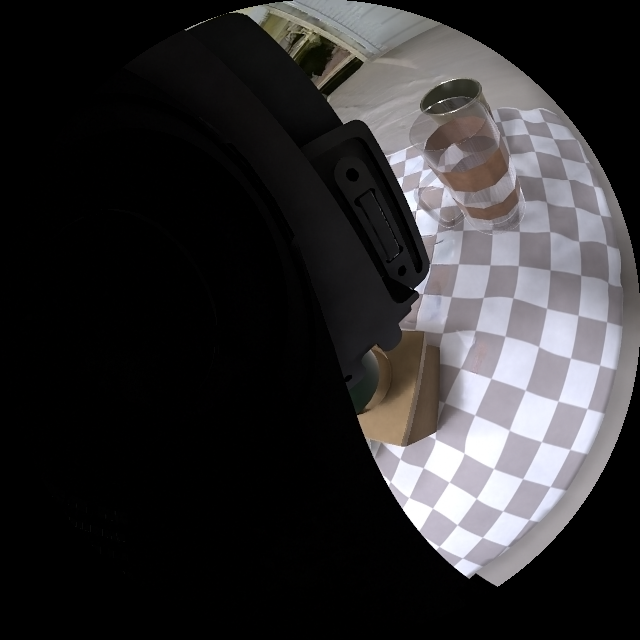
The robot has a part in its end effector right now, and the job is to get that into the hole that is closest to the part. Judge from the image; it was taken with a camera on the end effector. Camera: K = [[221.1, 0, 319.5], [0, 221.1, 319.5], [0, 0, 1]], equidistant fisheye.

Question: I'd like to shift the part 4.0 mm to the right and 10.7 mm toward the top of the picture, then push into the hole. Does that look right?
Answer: Not yet. Swing the part's rear end 6 degrees to the right and 9 degrees toward the bottom of the picture, pivoting on its leading end. Then make that move, and guide it straight in.

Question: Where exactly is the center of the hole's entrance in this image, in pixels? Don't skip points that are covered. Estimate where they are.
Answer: (352, 377)

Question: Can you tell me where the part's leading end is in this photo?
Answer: (337, 380)

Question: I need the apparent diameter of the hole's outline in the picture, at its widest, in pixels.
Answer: 78

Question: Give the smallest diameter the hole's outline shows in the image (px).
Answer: 68

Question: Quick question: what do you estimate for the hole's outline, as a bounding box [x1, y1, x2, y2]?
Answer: [317, 341, 391, 415]

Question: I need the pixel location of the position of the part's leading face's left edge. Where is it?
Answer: (302, 388)

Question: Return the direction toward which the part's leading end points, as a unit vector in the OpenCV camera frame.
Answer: [0.55, 0.60, 0.57]

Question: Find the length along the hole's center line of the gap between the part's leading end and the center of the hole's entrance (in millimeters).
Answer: 25.7

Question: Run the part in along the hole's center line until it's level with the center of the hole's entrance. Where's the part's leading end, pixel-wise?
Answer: (349, 388)
